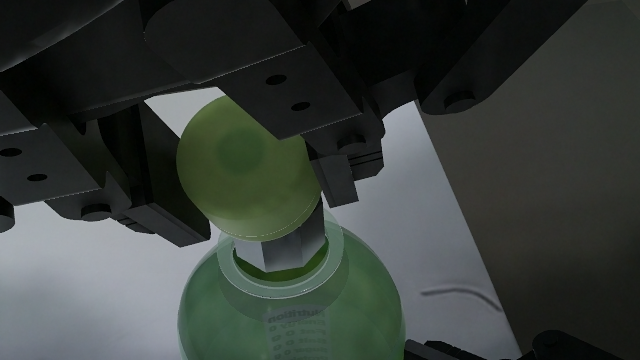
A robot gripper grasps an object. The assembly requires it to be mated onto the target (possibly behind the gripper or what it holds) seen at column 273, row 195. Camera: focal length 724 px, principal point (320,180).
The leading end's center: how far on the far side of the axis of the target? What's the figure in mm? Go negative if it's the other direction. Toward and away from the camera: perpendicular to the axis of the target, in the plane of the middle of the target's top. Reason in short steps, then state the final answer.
Leading end at (260,179), target at (273,195)
Gap along the axis ≈ 8.3 mm
Pushed straight on, it lands at (264,204)
Its miss has a component of 7.3 px toward the camera
Scale that way ≈ 3.07 px/mm
Offset = 7.3 / 3.07 = 2.4 mm
So: -2.4

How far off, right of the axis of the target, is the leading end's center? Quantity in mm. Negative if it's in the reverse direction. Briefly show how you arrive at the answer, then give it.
Leading end at (260,179), target at (273,195)
Gap along the axis ≈ 8.3 mm
Pushed straight on, it lands at (264,204)
Its miss has a component of 10.9 px left
Scale that way ≈ 4.22 px/mm
Offset = 10.9 / 4.22 = 2.6 mm
So: -2.6

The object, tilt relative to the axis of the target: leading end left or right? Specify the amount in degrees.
10 degrees right

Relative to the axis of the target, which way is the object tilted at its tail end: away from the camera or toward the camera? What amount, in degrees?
24 degrees toward
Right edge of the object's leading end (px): (322,166)
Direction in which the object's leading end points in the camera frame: [0.15, 0.33, 0.93]
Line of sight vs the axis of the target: 43 degrees
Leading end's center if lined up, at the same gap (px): (270,171)
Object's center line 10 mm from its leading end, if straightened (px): (255,147)
